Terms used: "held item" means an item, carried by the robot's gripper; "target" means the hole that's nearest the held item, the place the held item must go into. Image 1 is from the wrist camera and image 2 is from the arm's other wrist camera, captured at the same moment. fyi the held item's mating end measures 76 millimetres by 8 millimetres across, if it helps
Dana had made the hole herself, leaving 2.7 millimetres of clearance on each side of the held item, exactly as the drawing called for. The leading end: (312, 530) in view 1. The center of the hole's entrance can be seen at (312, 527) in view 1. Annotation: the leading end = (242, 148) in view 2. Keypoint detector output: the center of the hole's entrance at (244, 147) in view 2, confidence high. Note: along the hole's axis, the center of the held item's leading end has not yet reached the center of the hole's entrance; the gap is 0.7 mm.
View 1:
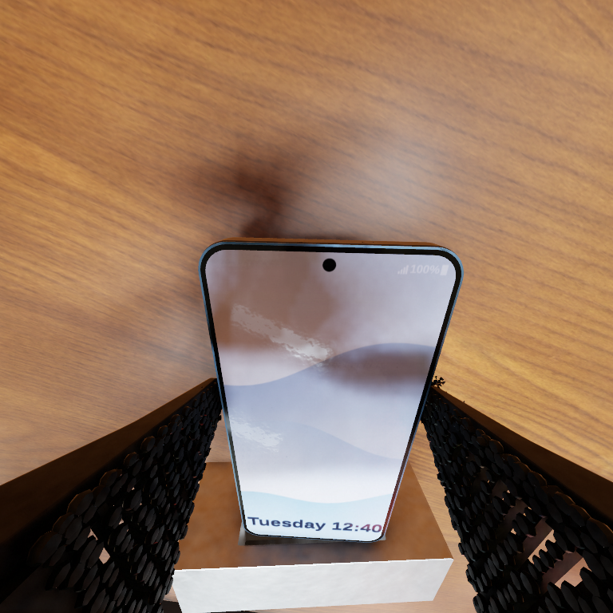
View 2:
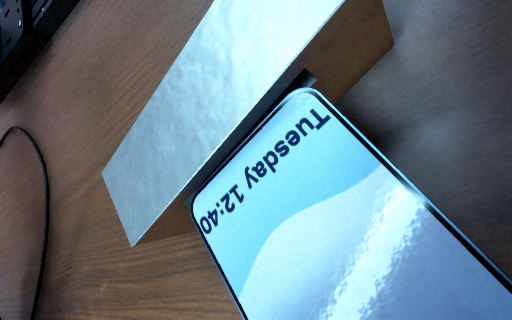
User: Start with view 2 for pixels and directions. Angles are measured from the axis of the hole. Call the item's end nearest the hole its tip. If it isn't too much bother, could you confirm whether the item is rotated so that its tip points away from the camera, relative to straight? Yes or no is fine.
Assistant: Yes
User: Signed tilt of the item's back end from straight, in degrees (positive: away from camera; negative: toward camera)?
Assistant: -2.5°
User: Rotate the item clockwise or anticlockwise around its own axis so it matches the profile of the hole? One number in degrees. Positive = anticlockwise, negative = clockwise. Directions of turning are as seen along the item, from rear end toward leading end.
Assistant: 4.7
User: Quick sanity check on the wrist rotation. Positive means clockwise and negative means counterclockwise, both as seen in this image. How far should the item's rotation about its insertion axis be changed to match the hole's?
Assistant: -4.7°
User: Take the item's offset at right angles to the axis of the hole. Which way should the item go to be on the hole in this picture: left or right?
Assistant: right
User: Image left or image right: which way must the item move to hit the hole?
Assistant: Image right
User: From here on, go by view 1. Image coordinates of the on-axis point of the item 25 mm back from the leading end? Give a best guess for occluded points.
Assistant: (314, 505)
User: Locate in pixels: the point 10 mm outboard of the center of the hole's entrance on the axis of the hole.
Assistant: (313, 517)
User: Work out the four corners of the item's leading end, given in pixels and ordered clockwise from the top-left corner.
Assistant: (255, 518), (370, 525), (374, 543), (252, 535)
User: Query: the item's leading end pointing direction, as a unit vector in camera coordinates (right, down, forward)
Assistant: [-0.02, 0.91, 0.41]
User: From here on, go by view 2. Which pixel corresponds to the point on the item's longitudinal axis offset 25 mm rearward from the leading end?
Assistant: (275, 194)
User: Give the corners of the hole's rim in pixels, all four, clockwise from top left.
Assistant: (304, 67), (318, 78), (202, 202), (181, 205)
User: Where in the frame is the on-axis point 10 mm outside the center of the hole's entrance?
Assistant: (256, 164)
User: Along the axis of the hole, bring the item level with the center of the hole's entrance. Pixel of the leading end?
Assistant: (242, 146)
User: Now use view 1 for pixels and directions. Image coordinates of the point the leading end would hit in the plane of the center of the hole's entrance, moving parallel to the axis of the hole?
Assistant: (312, 531)
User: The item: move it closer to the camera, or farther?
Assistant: Farther
